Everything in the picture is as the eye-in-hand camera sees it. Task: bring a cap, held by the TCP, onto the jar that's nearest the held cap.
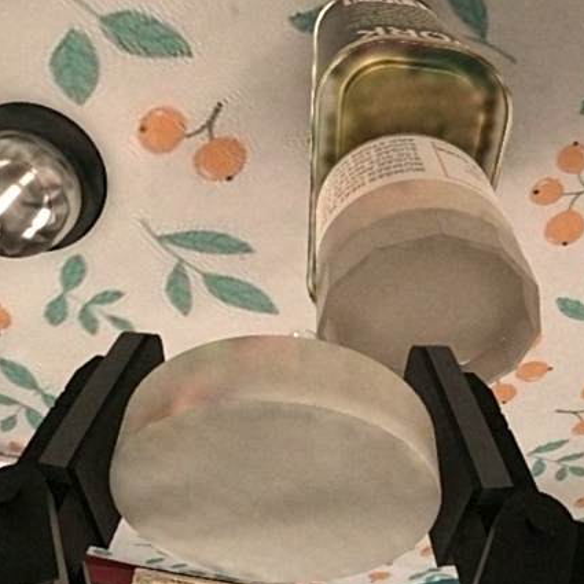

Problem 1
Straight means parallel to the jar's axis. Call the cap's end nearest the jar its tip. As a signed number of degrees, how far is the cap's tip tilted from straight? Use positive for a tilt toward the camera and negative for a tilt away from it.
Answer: -4°

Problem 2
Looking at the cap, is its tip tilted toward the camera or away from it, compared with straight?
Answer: away

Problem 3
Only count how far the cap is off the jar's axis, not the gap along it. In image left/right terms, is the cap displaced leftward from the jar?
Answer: Yes
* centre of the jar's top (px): (431, 330)
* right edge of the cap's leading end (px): (434, 447)
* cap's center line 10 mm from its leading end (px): (274, 502)
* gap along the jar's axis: 31 mm
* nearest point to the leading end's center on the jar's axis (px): (452, 451)
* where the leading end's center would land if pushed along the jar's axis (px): (285, 333)
